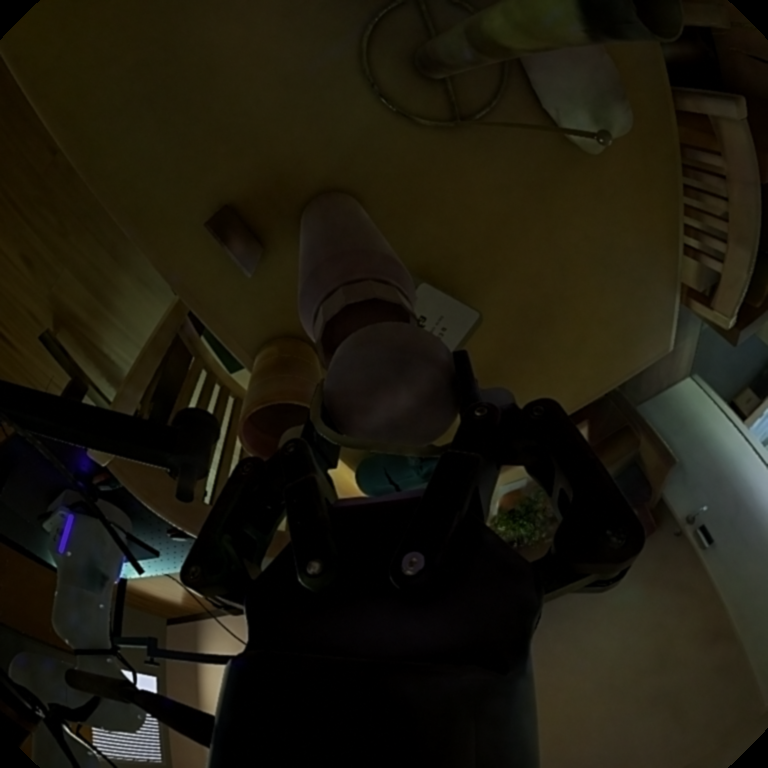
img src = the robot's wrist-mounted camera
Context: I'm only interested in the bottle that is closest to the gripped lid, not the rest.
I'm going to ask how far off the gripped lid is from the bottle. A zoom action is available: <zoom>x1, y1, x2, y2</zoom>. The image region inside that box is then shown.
<zoom>220, 240, 510, 530</zoom>
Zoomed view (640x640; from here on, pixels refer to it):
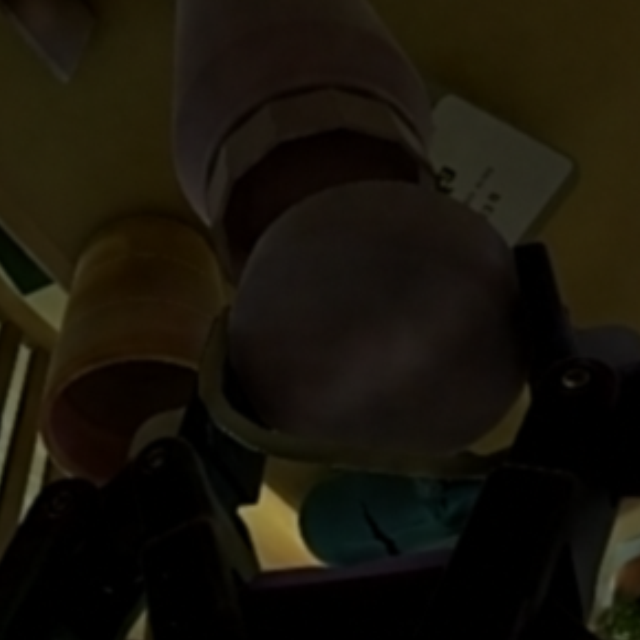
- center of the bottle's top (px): (331, 229)
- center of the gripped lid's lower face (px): (383, 309)
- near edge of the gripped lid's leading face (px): (348, 181)
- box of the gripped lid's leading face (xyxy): [242, 179, 525, 415]
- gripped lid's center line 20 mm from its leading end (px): (379, 369)
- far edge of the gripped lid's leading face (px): (411, 414)
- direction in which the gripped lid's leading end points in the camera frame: [0.06, -0.57, 0.82]
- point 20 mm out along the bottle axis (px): (347, 284)
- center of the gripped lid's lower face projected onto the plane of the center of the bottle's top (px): (363, 251)

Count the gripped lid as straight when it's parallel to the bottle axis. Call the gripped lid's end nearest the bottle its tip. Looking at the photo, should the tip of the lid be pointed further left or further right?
It should be pointed further left.

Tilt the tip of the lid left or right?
Left

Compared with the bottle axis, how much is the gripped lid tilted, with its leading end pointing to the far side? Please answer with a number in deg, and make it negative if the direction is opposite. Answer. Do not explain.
9.3

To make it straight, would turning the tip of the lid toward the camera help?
Yes

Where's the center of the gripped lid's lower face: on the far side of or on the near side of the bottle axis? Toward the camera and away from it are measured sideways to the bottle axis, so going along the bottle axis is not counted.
far side

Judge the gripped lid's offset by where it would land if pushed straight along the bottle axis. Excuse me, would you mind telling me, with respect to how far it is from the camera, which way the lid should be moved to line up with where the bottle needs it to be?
Nearer the camera
